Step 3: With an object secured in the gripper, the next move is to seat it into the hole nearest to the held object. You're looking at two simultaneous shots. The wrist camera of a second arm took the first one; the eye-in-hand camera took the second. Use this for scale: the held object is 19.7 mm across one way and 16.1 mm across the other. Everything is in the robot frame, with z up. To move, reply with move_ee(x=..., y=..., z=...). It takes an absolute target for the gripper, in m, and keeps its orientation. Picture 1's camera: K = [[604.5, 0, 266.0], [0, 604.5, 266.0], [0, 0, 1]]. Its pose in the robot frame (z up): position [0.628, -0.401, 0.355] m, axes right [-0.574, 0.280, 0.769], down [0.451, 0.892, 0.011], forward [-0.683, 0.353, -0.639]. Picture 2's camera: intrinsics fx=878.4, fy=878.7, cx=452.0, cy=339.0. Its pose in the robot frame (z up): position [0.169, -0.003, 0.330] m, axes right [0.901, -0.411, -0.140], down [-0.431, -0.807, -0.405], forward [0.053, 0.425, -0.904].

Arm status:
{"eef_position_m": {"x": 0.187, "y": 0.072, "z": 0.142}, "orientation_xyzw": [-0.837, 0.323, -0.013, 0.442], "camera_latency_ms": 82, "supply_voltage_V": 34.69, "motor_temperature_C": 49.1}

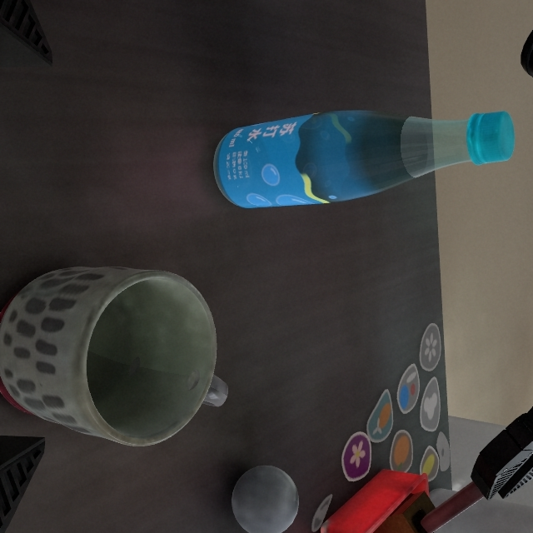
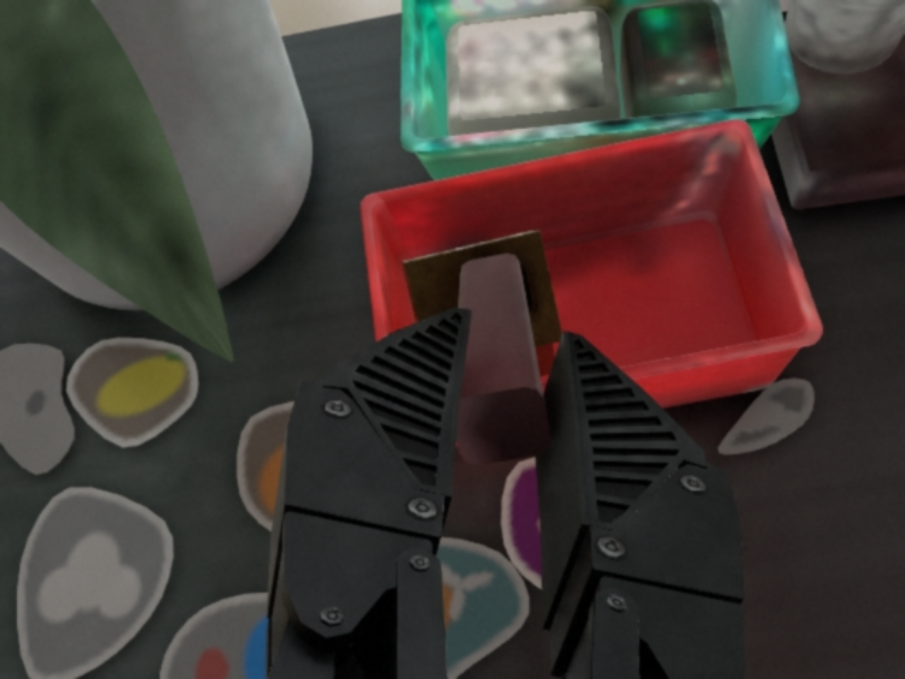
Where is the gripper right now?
{"x": 0.187, "y": 0.072, "z": 0.142}

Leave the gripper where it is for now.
move_ee(x=0.187, y=0.072, z=0.142)

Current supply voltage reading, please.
34.69 V
